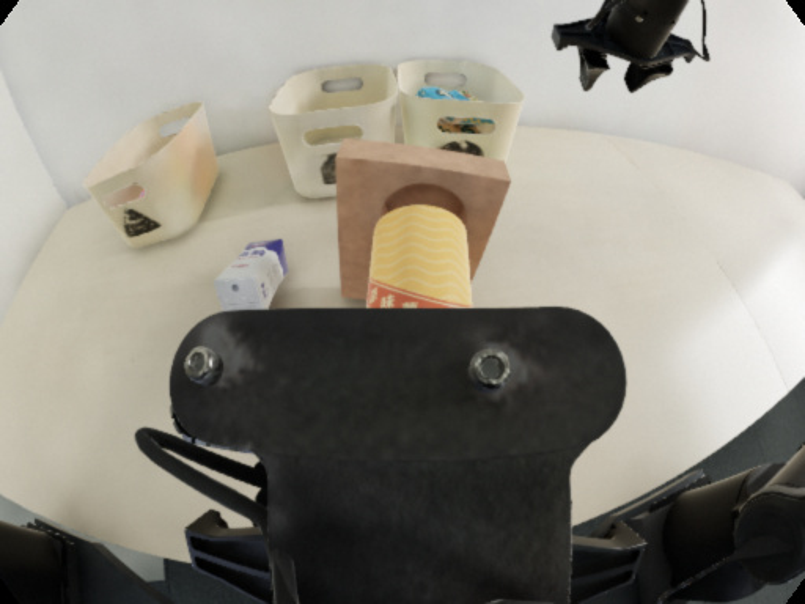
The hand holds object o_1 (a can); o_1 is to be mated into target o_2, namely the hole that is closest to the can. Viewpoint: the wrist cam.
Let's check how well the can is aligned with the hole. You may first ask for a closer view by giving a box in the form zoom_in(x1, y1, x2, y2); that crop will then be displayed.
zoom_in(290, 80, 530, 320)
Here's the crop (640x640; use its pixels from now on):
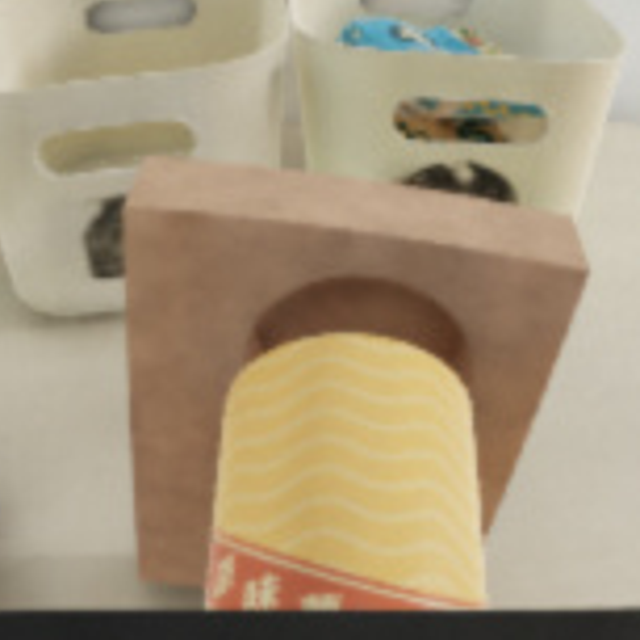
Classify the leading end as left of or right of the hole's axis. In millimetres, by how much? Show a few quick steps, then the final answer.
Leading end at [347, 419], hole at [357, 372]
Gap along the axis ≈ 24.2 mm
Pushed straight in, it lands at [350, 362]
Its miss has a component of 7.6 px left
Scale that way ≈ 3.45 px/mm
Offset = 7.6 / 3.45 = 2.2 mm
Final answer: left, 2.2 mm
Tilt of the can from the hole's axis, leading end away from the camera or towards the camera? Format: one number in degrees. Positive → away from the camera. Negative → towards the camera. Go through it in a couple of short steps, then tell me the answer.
If it were straight, the can would be seen about 42° from end-on
It's seen about 51° from end-on
Its tail end leans 51 - 42 = 9° away from the camera, so its leading end points towards the camera
Final answer: -9
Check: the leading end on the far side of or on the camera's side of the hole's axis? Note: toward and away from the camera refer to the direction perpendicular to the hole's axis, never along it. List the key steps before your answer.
Leading end at [347, 419], hole at [357, 372]
Gap along the axis ≈ 24.2 mm
Pushed straight in, it lands at [350, 362]
Its miss has a component of 9.2 px towards the camera
Scale that way ≈ 2.67 px/mm
Offset = 9.2 / 2.67 = 3.4 mm
Final answer: camera's side
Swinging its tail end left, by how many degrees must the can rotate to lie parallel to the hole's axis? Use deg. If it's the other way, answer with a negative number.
2
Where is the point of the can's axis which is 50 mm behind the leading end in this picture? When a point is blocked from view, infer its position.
[346, 583]
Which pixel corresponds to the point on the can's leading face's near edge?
[351, 333]
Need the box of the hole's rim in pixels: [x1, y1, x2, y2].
[242, 276, 472, 454]
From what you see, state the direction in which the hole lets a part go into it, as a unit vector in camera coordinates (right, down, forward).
[0.07, -0.80, 0.59]
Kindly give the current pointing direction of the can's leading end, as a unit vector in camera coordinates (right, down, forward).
[0.04, -0.89, 0.46]
